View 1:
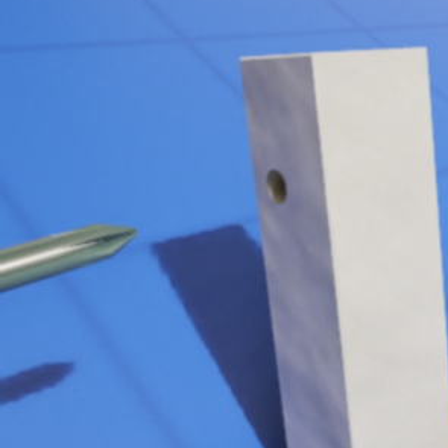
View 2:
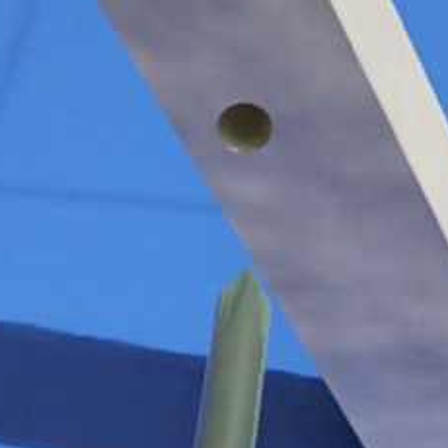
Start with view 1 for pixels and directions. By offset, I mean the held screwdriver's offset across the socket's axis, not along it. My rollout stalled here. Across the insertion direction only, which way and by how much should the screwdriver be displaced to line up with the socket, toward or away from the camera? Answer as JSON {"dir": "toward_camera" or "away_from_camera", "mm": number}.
{"dir": "away_from_camera", "mm": 2}
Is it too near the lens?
Yes
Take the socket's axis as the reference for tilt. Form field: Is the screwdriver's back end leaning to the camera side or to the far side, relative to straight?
The back end leans 4° to the far side.
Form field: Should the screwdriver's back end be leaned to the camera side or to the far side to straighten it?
The back end should be leaned 4° to the camera side.
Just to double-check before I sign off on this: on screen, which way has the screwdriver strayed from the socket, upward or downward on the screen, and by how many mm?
Downward, 3 mm
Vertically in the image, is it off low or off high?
Low
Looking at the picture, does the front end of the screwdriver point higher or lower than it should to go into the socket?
higher
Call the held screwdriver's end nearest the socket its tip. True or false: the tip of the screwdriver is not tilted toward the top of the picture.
False
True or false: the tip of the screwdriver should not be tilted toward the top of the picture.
True
